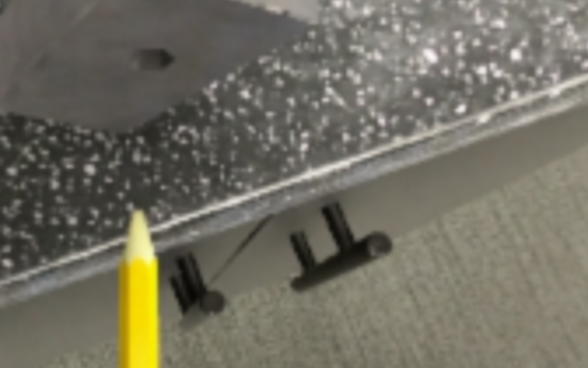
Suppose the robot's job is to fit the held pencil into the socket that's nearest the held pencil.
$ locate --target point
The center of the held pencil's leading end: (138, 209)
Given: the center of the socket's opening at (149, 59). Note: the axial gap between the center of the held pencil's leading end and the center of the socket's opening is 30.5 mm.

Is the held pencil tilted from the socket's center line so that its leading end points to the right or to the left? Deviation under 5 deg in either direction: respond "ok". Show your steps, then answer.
Leading end at (138, 209)
30 mm back along its center line: (138, 361)
If it were straight, that would be at (138, 361)
The difference has a component of 0.5 px to the left
At about 5.16 px/mm, that's 0.5 / 5.16 = 0.1 mm
Its tail end leans asin(0.1 / 30) = 0° that way
=> ok
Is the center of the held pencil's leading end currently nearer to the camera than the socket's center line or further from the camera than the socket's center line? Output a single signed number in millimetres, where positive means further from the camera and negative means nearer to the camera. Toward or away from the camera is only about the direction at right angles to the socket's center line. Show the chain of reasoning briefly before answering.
Leading end at (138, 209), socket at (149, 59)
Gap along the axis ≈ 30.5 mm
Pushed straight in, it lands at (138, 68)
Its miss has a component of 8.5 px further from the camera
Scale that way ≈ 2.07 px/mm
Offset = 8.5 / 2.07 = 4.1 mm
=> 4.1
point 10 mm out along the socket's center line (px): (149, 106)
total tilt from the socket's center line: 2 deg
